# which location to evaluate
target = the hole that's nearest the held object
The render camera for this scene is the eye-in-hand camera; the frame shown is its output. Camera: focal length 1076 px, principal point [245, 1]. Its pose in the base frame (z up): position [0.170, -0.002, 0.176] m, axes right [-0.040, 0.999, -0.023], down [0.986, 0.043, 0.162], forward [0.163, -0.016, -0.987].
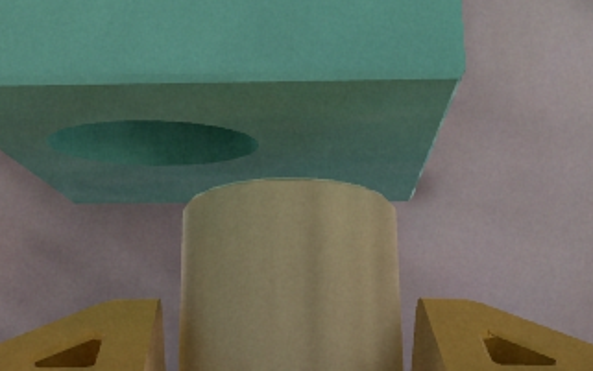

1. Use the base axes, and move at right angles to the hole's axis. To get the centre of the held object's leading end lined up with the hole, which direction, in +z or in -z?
-z

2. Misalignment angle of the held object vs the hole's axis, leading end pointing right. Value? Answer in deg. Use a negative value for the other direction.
0.4

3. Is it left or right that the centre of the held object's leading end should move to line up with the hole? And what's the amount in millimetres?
left, 12.5 mm

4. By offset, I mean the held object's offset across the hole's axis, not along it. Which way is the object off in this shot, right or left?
It's off to the right.

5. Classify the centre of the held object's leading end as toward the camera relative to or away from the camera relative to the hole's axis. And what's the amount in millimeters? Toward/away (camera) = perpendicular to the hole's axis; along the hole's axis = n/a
toward, 3.4 mm

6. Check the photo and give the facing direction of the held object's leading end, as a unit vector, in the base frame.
[-0.81, -0.04, -0.59]

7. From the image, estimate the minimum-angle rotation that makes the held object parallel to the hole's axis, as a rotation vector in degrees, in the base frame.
[0, 7, 0]

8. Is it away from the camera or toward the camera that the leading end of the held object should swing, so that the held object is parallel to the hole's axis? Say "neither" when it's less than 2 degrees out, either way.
toward

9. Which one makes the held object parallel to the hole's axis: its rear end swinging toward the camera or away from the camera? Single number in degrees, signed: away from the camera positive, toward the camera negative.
7.0

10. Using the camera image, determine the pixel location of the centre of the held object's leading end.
[289, 207]

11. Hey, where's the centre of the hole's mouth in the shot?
[153, 145]

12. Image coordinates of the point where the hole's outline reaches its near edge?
[146, 120]

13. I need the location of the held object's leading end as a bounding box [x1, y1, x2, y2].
[183, 175, 395, 234]

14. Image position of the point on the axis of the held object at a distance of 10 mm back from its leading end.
[290, 322]

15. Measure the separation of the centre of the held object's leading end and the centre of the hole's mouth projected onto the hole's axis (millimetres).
6.3 mm

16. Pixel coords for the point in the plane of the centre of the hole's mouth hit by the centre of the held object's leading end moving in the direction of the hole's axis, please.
[288, 138]

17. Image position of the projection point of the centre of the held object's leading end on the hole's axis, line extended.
[151, 212]
